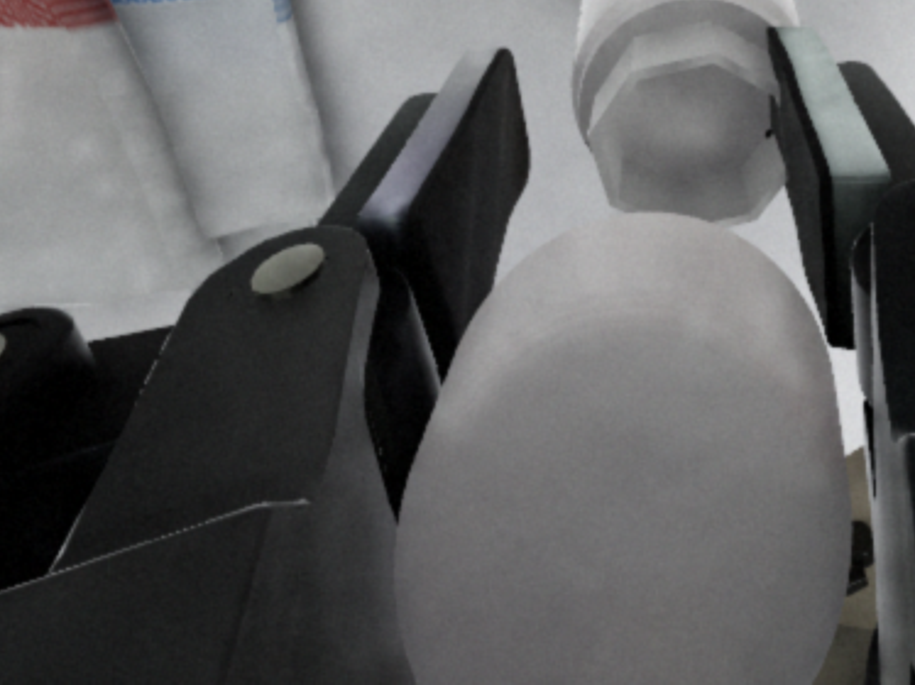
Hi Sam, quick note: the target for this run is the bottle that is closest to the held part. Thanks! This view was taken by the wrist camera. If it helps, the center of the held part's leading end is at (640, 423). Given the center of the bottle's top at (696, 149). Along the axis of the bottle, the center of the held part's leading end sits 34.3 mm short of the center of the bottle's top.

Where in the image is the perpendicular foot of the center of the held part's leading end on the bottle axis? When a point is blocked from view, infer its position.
(715, 392)
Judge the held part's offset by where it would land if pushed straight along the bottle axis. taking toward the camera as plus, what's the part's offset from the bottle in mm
-2.9 mm
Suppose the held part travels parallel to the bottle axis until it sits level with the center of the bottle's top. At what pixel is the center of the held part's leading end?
(648, 171)
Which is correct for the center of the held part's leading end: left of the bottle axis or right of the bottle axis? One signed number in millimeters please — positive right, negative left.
-6.2
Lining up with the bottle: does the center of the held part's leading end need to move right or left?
Right
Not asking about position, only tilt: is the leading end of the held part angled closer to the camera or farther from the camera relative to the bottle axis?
Farther
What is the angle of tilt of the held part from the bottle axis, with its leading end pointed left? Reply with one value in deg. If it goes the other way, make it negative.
-1
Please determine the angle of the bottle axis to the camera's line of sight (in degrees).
34°
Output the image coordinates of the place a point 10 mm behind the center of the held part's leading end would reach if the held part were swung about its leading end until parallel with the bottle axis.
(635, 565)
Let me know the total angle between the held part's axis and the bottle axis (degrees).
24°
